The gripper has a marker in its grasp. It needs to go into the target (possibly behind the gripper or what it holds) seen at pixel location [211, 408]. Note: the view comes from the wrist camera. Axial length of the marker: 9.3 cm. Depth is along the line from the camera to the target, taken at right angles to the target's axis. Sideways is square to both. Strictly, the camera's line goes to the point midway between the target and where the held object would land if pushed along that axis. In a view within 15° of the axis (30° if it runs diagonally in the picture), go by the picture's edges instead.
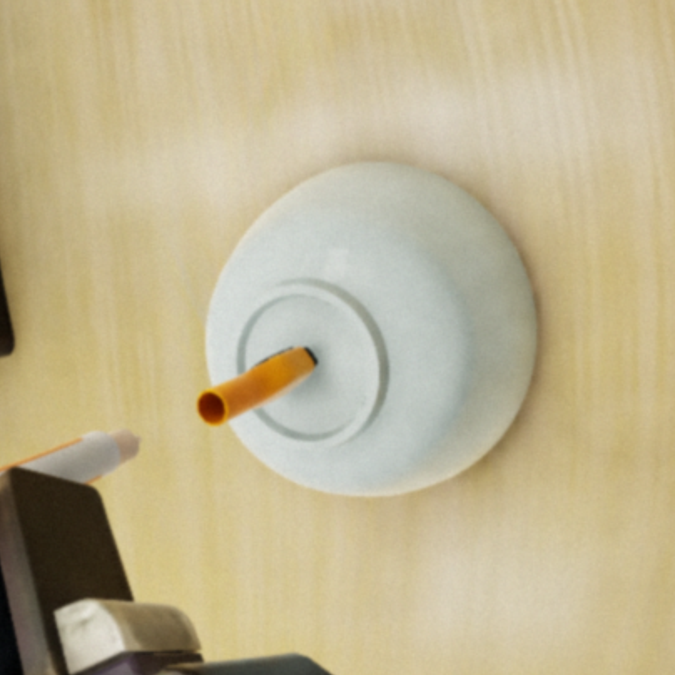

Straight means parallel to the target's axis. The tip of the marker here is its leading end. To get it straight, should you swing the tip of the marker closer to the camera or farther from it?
closer
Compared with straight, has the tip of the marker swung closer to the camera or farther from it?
farther
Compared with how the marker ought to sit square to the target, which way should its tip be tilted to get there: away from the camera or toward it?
Toward it
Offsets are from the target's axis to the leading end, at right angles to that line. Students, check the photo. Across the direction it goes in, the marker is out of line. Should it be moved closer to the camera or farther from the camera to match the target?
Closer
